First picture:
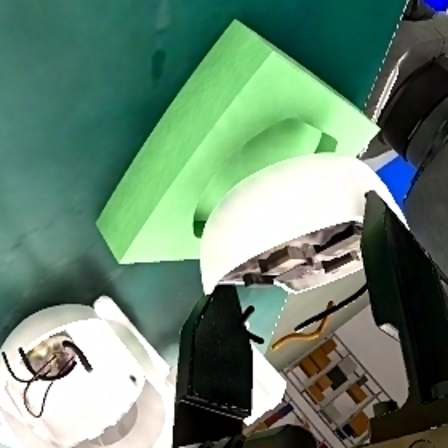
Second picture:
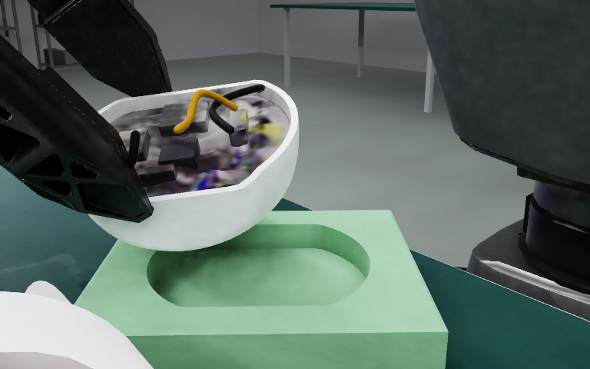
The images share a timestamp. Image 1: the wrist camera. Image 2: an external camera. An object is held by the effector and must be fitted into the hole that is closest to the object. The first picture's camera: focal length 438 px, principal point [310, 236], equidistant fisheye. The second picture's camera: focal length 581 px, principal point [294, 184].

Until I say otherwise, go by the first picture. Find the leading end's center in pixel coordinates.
[290, 196]
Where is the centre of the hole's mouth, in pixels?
[269, 185]
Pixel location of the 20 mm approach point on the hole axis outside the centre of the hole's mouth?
[297, 216]
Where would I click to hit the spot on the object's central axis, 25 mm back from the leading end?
[312, 255]
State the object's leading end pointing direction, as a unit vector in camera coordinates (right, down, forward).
[-0.33, -0.90, 0.30]
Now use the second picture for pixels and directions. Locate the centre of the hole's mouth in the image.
[259, 259]
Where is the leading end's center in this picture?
[199, 195]
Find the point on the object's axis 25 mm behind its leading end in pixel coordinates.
[183, 139]
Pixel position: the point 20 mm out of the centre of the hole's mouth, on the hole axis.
[258, 208]
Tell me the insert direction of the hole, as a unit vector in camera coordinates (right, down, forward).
[0.01, 0.95, 0.32]
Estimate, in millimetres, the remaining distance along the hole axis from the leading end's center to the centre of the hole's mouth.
21.4 mm
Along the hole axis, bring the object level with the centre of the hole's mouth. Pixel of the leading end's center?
[202, 247]
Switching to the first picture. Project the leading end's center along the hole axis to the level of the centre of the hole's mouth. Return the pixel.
[257, 160]
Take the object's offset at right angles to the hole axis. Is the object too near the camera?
Yes
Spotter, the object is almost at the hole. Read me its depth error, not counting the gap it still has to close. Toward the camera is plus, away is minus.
+24.8 mm
